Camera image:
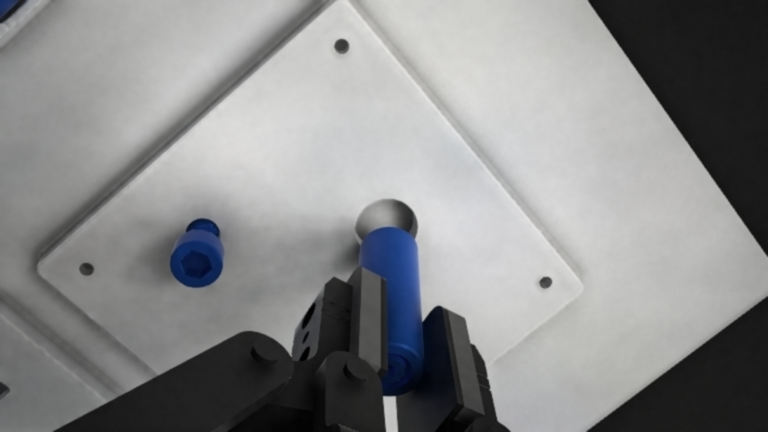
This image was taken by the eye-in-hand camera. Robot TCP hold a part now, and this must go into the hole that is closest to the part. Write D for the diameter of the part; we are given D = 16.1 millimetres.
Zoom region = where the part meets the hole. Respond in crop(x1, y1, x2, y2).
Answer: crop(260, 140, 550, 430)
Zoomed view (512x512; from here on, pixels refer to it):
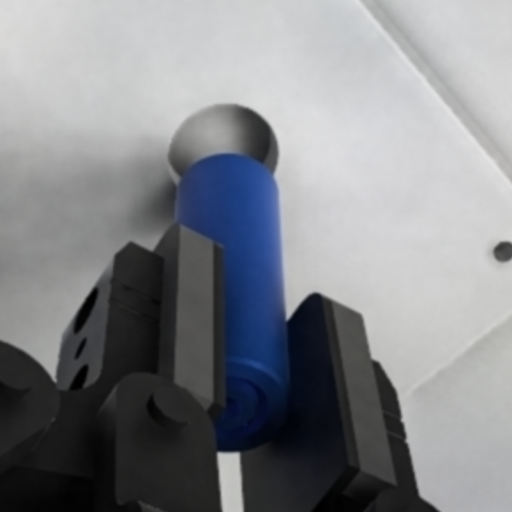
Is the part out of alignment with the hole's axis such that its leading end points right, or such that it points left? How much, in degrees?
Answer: 9.9° right
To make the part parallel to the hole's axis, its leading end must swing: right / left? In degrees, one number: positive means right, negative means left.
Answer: -9.9
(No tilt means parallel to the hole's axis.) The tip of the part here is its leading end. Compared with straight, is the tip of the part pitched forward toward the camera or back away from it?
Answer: The tip is pitched forward toward the camera.
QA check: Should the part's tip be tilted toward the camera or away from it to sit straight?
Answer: The tip should be tilted 7.4° away from the camera.
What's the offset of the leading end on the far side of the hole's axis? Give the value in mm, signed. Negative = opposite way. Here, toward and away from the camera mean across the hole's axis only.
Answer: 6
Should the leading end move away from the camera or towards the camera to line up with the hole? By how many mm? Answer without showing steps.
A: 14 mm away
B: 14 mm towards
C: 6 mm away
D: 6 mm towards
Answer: D
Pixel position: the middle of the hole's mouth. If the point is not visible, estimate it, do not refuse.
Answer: (223, 156)
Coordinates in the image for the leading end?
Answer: (227, 195)
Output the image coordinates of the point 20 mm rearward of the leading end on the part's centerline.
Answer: (227, 271)
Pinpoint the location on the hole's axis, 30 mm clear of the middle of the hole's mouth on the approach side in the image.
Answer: (250, 237)
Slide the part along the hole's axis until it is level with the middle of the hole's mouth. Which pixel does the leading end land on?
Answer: (225, 189)
